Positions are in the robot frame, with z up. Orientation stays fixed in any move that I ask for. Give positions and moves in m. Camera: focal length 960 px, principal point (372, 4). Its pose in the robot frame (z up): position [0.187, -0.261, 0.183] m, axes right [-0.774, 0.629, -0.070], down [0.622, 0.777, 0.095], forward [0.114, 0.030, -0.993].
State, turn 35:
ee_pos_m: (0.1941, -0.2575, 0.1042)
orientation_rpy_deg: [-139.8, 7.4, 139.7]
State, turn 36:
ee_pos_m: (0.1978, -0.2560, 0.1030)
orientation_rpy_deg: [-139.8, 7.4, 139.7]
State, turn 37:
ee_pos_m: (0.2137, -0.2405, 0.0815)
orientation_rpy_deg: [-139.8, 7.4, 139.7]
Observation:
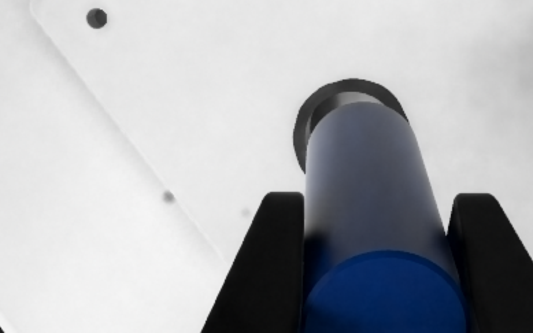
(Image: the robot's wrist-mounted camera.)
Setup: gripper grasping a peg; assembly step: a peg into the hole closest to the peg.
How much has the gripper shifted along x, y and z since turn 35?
(0.0196, 0.0170, -0.0227)
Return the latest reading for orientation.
[-139.8, 7.4, 139.7]
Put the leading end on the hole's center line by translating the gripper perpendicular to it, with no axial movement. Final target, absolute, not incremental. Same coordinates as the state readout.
(0.2210, -0.2390, 0.0815)
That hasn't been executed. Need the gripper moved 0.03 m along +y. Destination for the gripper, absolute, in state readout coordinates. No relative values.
(0.2137, -0.2105, 0.0815)
